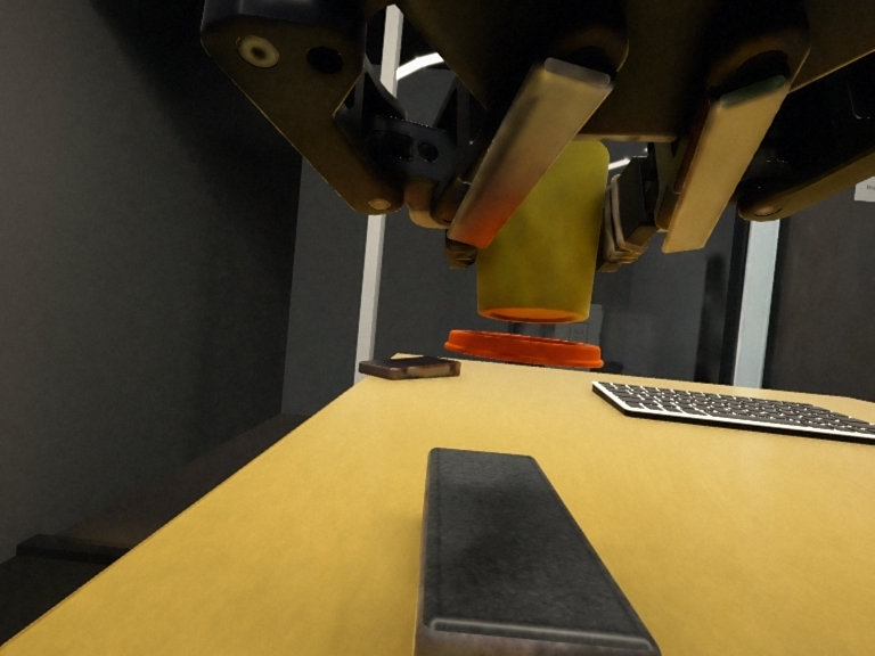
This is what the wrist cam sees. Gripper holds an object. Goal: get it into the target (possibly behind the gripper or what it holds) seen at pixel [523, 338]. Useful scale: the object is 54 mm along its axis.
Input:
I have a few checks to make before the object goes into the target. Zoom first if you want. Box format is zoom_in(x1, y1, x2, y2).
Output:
zoom_in(410, 100, 670, 360)
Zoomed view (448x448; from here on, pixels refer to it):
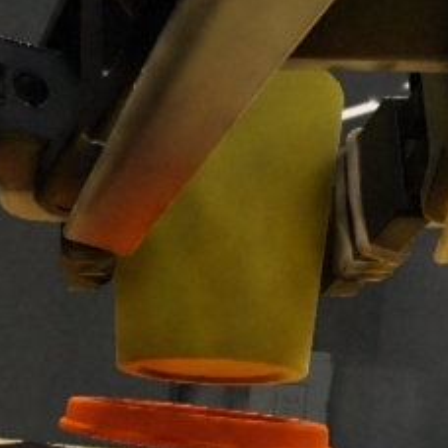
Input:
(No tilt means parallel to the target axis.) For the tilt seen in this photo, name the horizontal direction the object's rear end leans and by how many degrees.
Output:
Left, 3°
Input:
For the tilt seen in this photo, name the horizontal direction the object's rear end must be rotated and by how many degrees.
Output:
Right, 3°
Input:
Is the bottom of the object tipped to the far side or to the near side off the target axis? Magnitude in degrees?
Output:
8 deg to the near side
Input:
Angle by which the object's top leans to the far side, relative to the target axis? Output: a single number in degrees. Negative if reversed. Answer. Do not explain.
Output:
8
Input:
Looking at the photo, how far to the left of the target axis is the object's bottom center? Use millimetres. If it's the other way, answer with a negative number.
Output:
-1.9
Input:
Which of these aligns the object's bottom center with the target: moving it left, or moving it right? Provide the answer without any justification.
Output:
Left
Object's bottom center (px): [209, 373]
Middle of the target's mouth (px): [195, 411]
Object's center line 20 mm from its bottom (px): [215, 272]
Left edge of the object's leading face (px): [116, 368]
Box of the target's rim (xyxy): [96, 400, 300, 423]
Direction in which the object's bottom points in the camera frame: [-0.08, 0.99, -0.11]
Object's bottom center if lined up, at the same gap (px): [199, 372]
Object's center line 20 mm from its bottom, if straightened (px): [220, 270]
